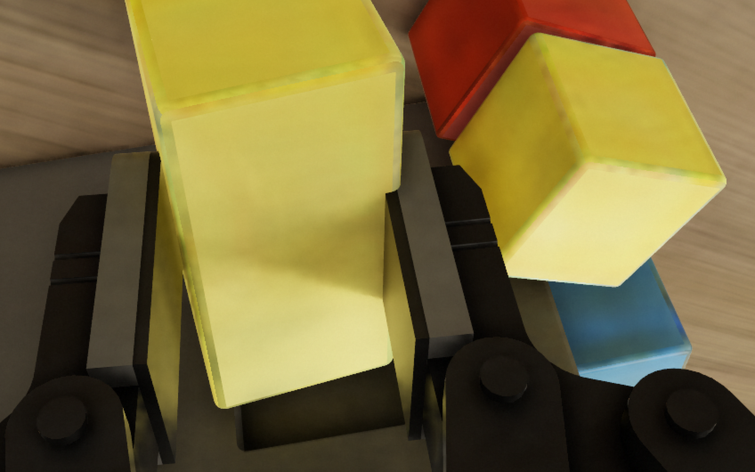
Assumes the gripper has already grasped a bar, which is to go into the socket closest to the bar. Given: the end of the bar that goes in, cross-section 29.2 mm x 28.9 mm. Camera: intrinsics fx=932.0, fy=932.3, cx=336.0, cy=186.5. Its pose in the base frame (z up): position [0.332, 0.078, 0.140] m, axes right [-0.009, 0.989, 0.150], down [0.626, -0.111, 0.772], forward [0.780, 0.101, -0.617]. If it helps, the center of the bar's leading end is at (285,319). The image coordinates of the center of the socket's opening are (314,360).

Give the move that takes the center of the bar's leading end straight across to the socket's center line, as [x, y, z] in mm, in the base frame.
[-0.3, 3.4, -0.1]
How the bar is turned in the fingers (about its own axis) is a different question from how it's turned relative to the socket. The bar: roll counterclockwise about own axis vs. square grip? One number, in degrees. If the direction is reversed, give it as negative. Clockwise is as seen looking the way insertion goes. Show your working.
Across its leading end, its midline runs from (199,341) to (367,297)
Square in the fingers, that would run from (197,327) to (371,311)
So it's rolled about 12° counterclockwise
Answer: 12
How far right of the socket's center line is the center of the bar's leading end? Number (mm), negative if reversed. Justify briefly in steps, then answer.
Leading end at (285,319), socket at (314,360)
Gap along the axis ≈ 16.1 mm
Pushed straight in, it lands at (295,363)
Its miss has a component of 19.0 px left
Scale that way ≈ 5.55 px/mm
Offset = 19.0 / 5.55 = 3.4 mm
Answer: -3.4
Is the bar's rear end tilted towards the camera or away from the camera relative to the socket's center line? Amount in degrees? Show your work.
Leading end at (285,319)
50 mm back along its center line: (262,85)
If it were straight, that would be at (238,118)
The difference has a component of 29.3 px away from the camera
At about 5.68 px/mm, that's 29.3 / 5.68 = 5.2 mm
Its rear end leans asin(5.2 / 50) = 6° that way, so its leading end points towards the camera
Answer: 6° away
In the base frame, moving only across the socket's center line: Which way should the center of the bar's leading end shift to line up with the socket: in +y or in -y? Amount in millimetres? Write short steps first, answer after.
Move right ≈ 3.4 mm, along [-0.08, 0.99, -0.06]
Move away from the camera ≈ -0.1 mm, along [0.01, -0.06, -1.00]
y: 3.4 × 0.99 + -0.1 × -0.06 = 3.4 mm
Answer: 3.4 mm +y
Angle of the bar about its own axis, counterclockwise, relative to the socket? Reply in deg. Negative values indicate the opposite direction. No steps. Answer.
9
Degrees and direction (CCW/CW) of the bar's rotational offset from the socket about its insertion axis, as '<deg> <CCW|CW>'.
9 CCW
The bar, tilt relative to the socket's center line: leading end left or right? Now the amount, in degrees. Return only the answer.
4° left
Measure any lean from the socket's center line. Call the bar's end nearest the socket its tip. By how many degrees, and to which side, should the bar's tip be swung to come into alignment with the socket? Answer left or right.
4 degrees, right
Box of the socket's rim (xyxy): [225, 277, 412, 452]
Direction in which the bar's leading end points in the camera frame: [0.02, 0.70, 0.71]
